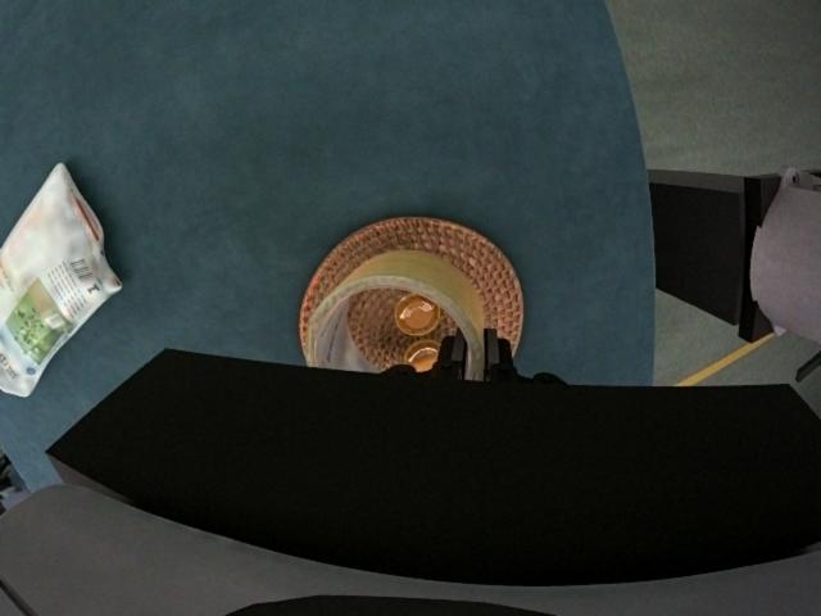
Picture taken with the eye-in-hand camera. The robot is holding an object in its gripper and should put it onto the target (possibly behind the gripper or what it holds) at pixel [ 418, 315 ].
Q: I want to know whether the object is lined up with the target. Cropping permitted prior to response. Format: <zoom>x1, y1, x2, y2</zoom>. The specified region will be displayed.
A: <zoom>310, 220, 510, 420</zoom>
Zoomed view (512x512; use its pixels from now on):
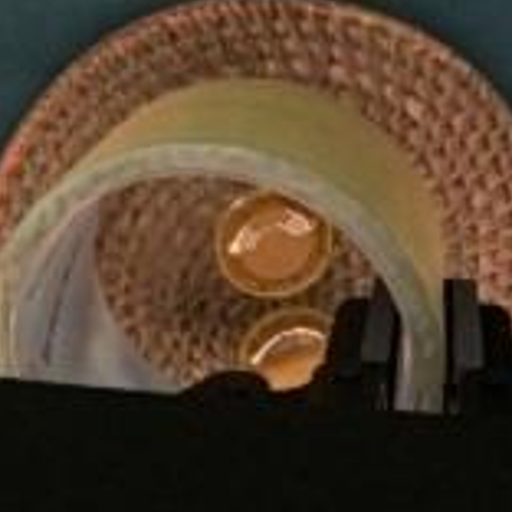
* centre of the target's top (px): (275, 246)
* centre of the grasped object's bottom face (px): (252, 264)
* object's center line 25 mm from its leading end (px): (232, 309)
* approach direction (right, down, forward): [-0.12, -0.32, 0.94]
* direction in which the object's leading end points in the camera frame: [0.16, -0.35, 0.92]
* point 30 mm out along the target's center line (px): (293, 290)
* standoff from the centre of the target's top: 20.1 mm
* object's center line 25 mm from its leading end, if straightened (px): (265, 305)
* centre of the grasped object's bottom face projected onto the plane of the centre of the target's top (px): (243, 236)
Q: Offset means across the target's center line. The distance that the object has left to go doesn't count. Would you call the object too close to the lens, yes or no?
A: Yes
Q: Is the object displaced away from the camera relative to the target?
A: No
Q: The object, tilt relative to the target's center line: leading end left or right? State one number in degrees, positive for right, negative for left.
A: 16
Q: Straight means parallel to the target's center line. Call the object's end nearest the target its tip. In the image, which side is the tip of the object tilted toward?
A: Right
